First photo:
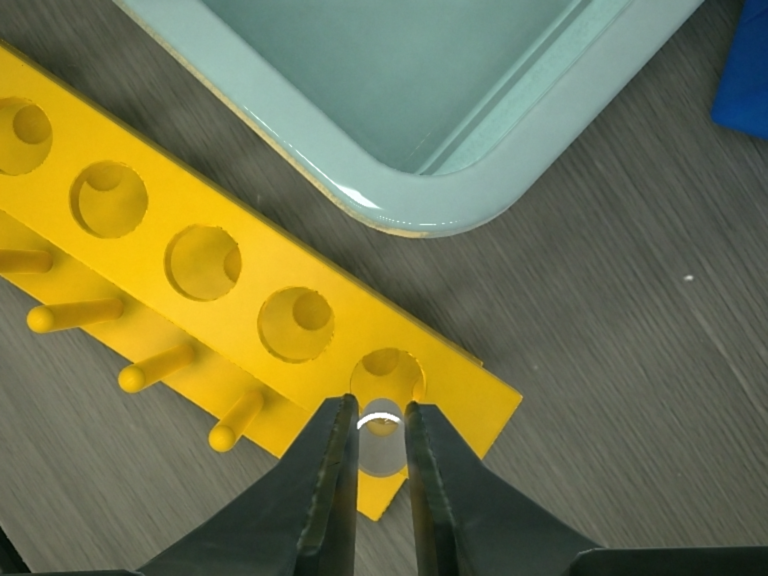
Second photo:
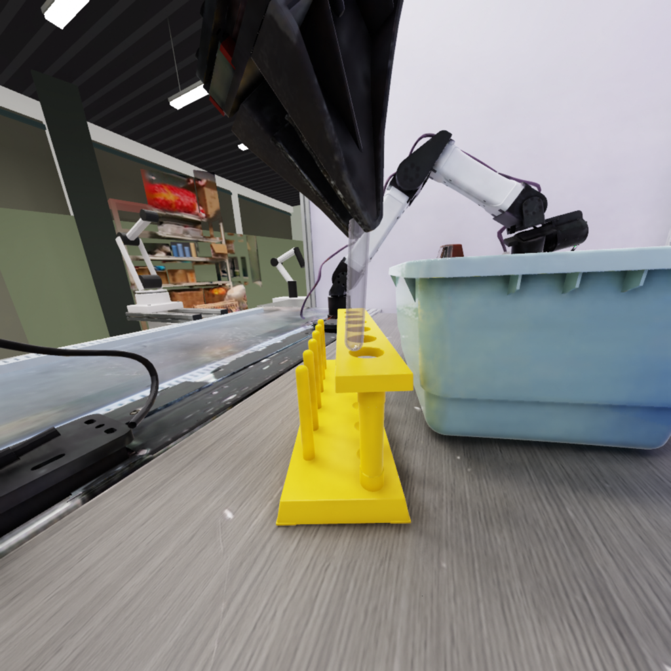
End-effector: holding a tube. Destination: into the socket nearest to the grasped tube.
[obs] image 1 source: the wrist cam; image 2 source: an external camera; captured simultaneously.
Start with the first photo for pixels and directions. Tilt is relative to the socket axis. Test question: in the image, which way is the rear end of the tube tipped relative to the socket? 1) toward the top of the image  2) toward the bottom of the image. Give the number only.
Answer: 1
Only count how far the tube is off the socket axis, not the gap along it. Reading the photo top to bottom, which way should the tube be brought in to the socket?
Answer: Toward the top
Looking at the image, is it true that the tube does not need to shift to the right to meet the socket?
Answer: No
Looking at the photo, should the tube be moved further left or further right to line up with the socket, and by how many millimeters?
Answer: Further right, 1.9 mm
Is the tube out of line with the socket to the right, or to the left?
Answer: left
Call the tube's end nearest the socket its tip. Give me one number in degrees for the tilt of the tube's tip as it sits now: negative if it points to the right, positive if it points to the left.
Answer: -2.2°
